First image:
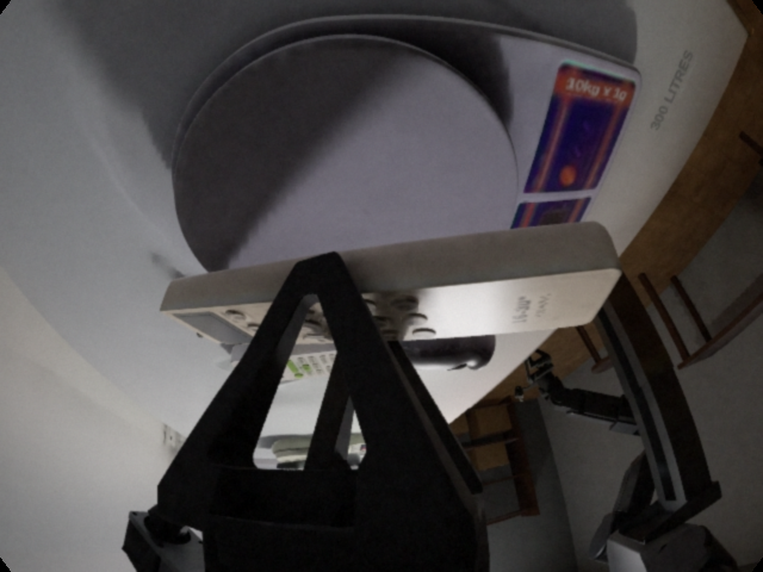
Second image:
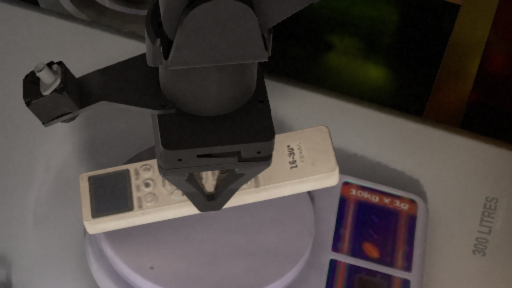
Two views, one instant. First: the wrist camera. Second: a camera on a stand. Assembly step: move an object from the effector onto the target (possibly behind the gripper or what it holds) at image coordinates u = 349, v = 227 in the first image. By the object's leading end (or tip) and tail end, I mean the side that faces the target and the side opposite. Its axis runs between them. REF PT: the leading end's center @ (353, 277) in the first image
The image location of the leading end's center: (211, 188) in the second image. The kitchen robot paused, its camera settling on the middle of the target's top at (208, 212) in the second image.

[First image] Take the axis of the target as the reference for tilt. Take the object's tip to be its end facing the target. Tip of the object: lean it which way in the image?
Left
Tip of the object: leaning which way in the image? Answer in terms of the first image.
Right
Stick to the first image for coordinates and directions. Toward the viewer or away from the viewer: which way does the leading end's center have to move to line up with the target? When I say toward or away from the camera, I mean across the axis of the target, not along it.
Toward
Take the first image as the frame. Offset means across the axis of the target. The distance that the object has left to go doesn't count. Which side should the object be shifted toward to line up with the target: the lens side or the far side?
the lens side
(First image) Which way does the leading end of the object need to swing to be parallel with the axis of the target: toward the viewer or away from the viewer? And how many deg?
10.4° away
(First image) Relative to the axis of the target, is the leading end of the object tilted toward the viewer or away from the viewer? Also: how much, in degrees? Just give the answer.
10.4° toward
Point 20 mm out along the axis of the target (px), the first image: (351, 263)
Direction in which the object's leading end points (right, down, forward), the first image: [0.06, -0.88, 0.48]
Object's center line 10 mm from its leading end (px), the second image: (208, 179)
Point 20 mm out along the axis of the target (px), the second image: (210, 191)
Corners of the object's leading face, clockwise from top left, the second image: (86, 190), (327, 141), (338, 186), (90, 236)
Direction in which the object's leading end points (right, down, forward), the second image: [0.11, 0.60, 0.79]
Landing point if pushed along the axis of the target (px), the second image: (208, 214)
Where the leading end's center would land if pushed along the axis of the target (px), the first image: (350, 230)
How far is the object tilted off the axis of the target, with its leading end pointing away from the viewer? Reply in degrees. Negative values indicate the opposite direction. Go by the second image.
9.0
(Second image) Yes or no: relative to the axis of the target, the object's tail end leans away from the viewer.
No
